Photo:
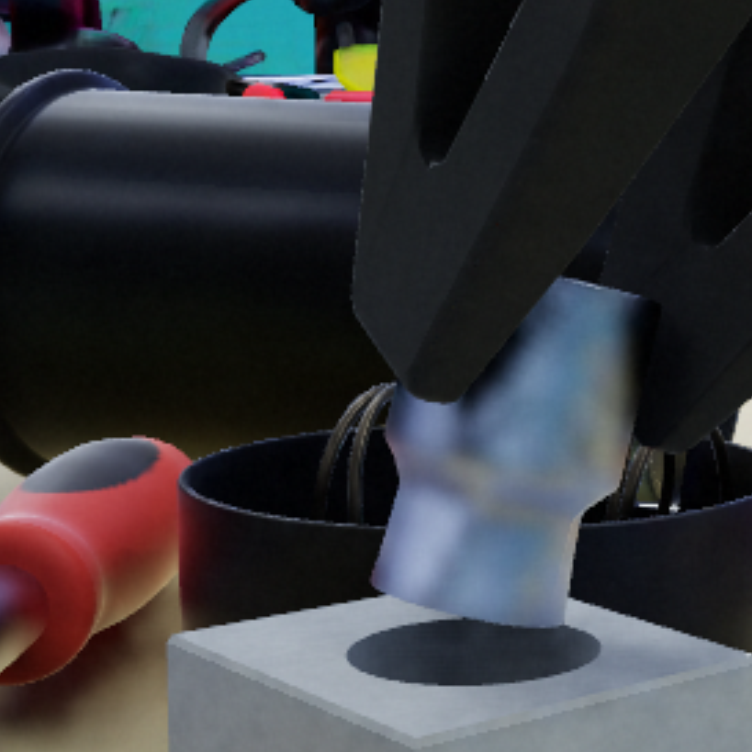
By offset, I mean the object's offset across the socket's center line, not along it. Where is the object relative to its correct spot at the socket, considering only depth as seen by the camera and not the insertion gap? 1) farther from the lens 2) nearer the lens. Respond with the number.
1
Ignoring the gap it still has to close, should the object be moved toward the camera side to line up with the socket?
Yes
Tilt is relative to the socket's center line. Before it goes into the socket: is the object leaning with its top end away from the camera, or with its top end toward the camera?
away
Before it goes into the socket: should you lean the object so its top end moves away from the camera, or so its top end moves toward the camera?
toward
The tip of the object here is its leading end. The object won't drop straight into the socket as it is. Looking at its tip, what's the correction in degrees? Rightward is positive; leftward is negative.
+14°
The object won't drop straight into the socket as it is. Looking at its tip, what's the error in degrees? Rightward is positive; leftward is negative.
-14°
